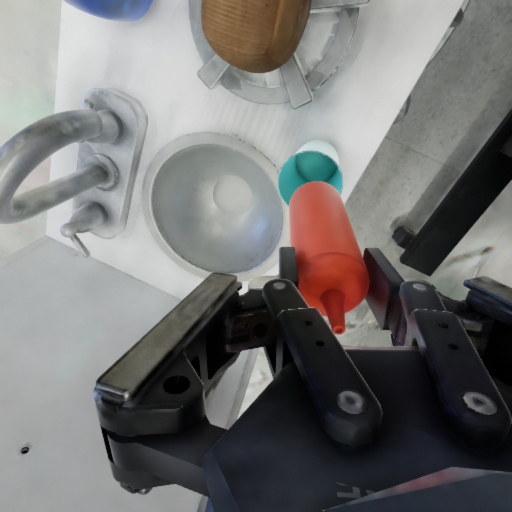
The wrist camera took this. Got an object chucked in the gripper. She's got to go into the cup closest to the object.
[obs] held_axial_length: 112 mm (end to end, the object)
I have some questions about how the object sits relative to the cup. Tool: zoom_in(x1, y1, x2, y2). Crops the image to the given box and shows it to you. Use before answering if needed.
zoom_in(180, 70, 470, 360)
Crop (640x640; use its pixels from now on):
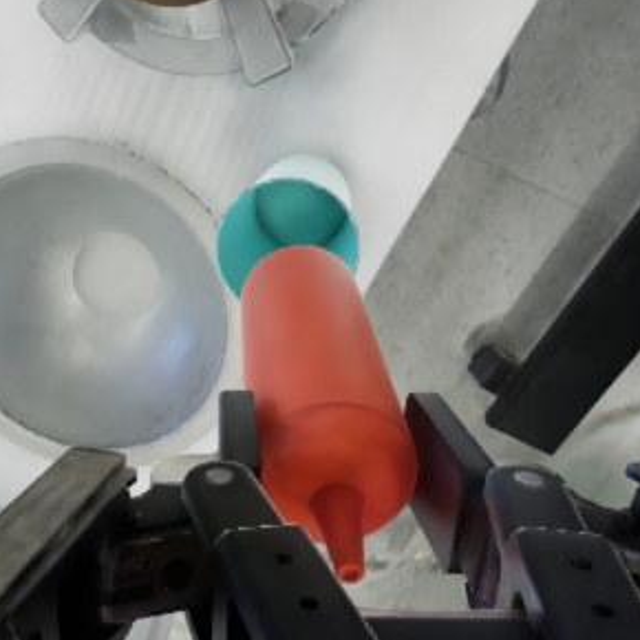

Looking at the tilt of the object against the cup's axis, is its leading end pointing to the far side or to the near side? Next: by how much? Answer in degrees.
near side, 3°

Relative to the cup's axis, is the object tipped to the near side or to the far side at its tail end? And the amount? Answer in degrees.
far side, 3°

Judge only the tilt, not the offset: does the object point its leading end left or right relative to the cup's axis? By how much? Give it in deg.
left, 10°

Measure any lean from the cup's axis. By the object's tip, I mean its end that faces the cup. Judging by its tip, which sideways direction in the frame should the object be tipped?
Right

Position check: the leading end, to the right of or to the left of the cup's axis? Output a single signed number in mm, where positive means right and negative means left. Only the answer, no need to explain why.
7.8
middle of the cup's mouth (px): [285, 251]
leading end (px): [298, 298]
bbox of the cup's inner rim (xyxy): [217, 180, 357, 316]
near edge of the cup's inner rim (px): [304, 182]
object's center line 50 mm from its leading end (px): [315, 387]
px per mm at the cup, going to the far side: 2.9
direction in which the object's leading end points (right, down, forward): [0.06, -0.55, 0.83]
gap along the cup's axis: 37.1 mm
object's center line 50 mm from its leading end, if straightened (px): [281, 370]
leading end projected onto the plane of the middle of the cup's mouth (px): [307, 260]
